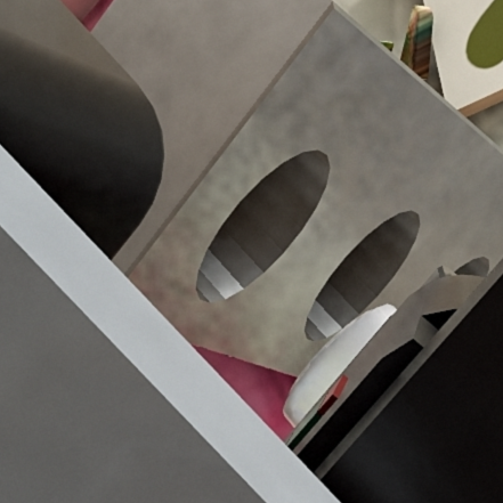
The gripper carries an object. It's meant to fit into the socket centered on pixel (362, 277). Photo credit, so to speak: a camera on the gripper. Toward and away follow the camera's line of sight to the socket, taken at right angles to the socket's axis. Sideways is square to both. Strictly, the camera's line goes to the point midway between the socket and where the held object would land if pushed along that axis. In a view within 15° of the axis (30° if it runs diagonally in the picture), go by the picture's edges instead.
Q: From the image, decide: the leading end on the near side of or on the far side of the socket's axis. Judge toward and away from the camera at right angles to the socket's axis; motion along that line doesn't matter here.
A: far side
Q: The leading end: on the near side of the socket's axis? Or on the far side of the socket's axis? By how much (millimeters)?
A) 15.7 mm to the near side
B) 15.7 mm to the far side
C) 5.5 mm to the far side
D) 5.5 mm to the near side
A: C
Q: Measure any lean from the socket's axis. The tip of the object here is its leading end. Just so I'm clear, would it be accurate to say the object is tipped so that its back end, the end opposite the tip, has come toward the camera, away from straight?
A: No
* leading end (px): (333, 355)
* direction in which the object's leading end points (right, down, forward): [-0.63, -0.68, 0.37]
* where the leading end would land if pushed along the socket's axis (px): (321, 342)
